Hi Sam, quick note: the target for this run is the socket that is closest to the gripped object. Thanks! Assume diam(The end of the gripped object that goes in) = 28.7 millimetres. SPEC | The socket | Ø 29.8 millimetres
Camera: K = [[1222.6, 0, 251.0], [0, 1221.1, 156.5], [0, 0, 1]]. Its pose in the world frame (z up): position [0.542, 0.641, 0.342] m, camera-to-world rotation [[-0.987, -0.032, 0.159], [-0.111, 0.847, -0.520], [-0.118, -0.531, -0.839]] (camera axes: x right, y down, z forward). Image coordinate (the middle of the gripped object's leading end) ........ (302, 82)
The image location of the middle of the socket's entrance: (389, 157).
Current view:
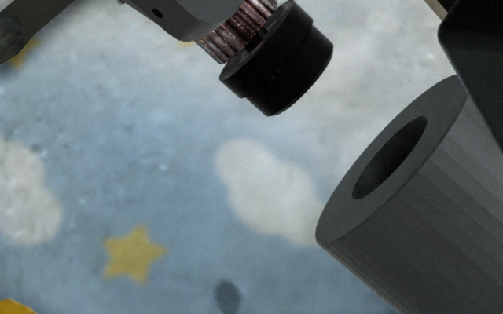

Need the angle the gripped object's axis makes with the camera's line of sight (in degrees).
78 deg
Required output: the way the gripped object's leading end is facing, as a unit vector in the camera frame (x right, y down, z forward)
[0.73, 0.65, 0.22]
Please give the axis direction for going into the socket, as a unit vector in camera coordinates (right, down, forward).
[0.75, 0.64, 0.15]
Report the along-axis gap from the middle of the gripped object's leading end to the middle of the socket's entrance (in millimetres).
32 mm
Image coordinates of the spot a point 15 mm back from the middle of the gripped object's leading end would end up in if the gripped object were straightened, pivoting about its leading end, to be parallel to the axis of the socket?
(260, 45)
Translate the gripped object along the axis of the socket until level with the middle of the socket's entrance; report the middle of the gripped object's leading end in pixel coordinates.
(388, 158)
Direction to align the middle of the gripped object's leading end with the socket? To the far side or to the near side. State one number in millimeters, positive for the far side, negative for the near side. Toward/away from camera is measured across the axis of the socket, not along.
0
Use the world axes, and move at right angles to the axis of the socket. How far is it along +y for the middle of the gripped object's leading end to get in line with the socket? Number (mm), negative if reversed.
0
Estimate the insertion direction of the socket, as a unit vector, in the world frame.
[-0.74, 0.39, -0.55]
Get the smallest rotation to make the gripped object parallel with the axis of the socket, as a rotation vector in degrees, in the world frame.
[2, 4, -1]
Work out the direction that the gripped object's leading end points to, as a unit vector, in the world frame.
[-0.70, 0.35, -0.62]
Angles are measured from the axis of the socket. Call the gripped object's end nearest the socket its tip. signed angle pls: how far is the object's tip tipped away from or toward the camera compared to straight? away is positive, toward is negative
+4°
